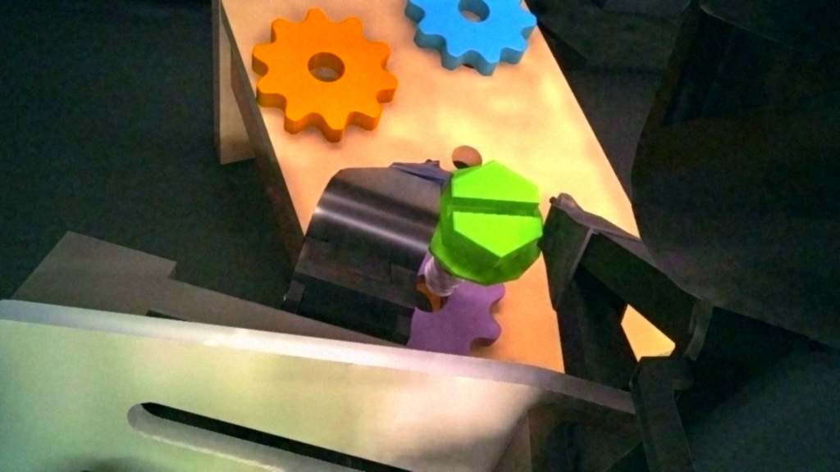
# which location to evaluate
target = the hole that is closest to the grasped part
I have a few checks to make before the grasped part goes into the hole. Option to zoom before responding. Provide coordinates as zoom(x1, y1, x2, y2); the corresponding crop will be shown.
zoom(380, 200, 520, 340)
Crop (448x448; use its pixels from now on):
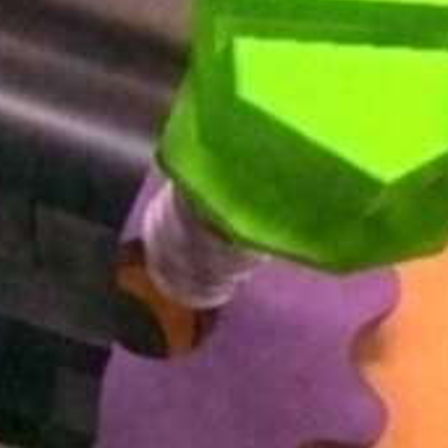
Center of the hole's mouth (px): (155, 296)
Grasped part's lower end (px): (194, 258)
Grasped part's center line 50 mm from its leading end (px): (345, 73)
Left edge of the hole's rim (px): (91, 291)
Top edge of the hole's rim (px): (155, 236)
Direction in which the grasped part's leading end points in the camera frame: [-0.23, 0.36, 0.90]
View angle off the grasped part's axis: 24 degrees
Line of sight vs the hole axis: 25 degrees
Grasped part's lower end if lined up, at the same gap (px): (161, 287)
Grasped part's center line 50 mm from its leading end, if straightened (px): (336, 38)
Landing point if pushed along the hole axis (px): (188, 267)

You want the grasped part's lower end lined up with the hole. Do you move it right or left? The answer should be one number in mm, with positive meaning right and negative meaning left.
-3.5

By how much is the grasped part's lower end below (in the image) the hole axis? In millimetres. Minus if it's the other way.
-3.6

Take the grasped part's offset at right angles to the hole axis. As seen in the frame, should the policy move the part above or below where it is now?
Below

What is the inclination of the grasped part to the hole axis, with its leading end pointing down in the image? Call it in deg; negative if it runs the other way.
-4
